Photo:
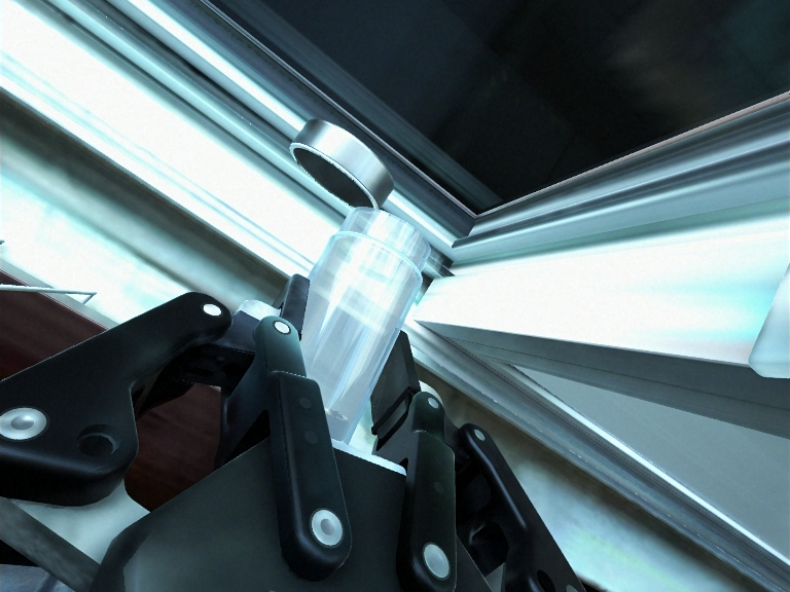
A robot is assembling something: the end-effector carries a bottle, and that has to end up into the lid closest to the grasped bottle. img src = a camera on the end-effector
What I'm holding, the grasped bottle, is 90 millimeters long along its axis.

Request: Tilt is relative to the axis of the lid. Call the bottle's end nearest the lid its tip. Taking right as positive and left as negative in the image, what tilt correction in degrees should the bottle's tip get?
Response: 6°
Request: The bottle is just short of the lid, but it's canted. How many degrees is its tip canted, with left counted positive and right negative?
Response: +6°
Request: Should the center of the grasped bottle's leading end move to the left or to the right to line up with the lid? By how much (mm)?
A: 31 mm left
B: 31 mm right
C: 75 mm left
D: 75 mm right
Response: A
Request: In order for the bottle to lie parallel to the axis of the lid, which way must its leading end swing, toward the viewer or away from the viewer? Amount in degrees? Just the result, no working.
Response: Toward, 11 degrees
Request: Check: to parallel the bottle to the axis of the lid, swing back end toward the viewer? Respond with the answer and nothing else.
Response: No
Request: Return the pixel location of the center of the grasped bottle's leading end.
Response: (389, 234)
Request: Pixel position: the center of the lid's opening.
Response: (334, 181)
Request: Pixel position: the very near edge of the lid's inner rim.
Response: (337, 167)
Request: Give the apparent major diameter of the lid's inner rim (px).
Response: 100 px
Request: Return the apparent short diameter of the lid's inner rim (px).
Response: 24 px
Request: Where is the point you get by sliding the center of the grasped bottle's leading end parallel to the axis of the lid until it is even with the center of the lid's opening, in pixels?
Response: (395, 224)
